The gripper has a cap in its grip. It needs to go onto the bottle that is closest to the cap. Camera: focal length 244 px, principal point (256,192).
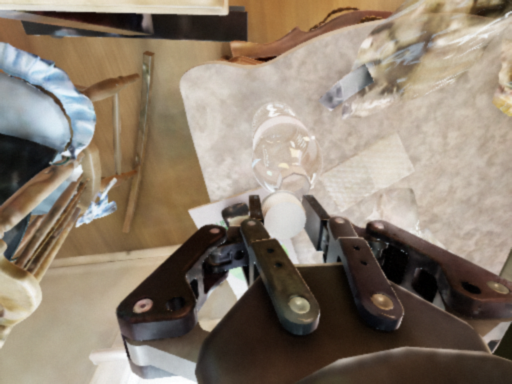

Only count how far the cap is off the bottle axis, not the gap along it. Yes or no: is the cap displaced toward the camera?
No
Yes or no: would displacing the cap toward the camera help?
Yes
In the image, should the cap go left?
No
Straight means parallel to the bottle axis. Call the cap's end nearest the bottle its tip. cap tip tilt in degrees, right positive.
-5
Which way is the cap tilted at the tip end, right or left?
Left
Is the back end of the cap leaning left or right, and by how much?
Right, 5°
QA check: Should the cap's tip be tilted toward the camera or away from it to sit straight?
The tip should be tilted 6° toward the camera.
